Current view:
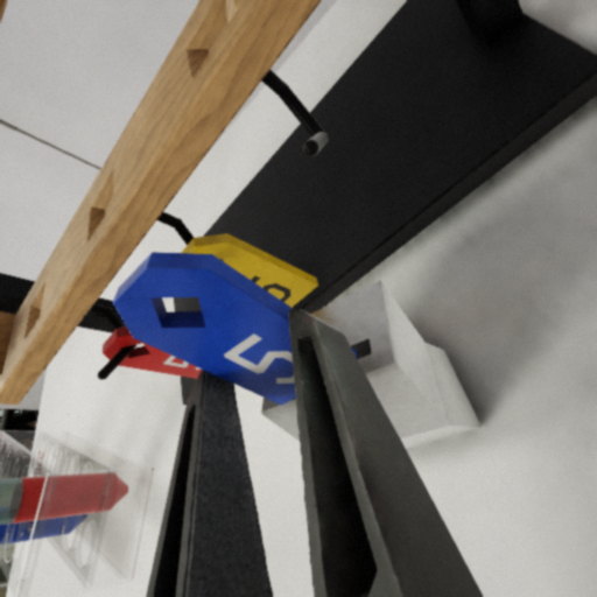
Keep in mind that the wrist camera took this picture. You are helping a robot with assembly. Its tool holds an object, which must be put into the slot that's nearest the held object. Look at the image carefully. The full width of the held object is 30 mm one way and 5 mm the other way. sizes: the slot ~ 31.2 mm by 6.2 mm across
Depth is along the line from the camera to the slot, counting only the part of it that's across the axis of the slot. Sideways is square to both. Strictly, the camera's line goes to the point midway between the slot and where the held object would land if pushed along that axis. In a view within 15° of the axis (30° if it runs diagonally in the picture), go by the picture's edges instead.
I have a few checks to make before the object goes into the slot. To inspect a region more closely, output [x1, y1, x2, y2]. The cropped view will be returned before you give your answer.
[40, 160, 380, 500]
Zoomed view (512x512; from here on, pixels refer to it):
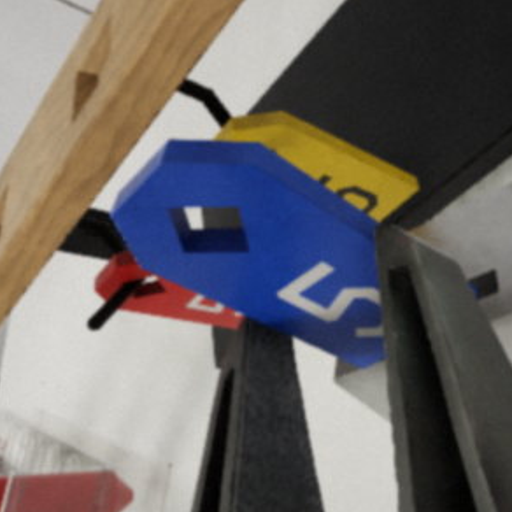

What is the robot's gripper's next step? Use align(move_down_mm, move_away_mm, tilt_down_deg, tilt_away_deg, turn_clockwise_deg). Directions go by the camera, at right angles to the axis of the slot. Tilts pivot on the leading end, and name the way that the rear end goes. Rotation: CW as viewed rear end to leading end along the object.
align(-5.6, 7.7, -10, 0, 1)
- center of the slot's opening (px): (431, 306)
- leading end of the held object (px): (417, 330)
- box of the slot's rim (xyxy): [372, 268, 499, 341]
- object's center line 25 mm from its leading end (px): (319, 277)
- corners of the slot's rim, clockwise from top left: (374, 318), (495, 268), (499, 291), (372, 341)
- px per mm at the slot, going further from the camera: 3.2
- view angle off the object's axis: 48.6°
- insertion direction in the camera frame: [0.58, 0.62, 0.52]
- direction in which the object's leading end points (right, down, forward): [0.69, 0.48, 0.54]
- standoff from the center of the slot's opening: 5.5 mm
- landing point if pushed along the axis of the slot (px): (432, 344)
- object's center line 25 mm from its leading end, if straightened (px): (335, 256)
